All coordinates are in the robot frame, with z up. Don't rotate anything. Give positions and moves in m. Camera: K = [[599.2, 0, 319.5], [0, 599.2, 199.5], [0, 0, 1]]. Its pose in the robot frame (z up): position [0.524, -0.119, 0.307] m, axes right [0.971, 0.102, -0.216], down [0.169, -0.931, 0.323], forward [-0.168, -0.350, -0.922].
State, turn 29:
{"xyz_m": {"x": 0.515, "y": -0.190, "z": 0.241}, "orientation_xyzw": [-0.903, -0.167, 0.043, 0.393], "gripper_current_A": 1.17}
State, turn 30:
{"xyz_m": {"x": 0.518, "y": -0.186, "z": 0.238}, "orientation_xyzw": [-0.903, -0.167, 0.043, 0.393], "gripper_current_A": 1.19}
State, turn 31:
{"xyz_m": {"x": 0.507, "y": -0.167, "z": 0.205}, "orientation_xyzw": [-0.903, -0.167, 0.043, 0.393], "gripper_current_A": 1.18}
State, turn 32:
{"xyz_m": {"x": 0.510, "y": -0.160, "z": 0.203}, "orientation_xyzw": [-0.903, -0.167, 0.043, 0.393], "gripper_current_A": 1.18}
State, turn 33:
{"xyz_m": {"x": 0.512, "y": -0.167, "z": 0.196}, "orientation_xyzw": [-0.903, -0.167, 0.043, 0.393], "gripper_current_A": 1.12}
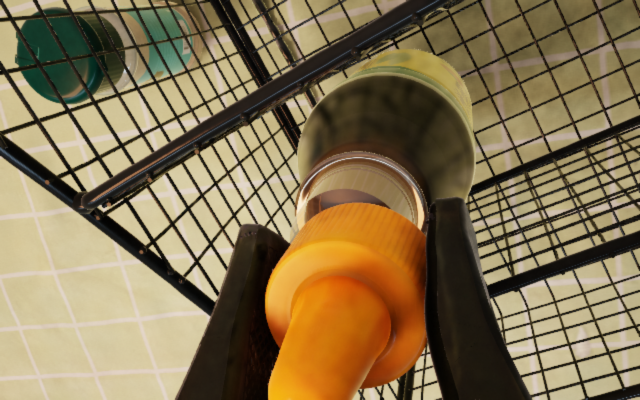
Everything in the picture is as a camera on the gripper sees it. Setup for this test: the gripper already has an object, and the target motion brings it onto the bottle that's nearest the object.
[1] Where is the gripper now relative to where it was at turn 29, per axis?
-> {"x": -0.003, "y": 0.023, "z": -0.045}
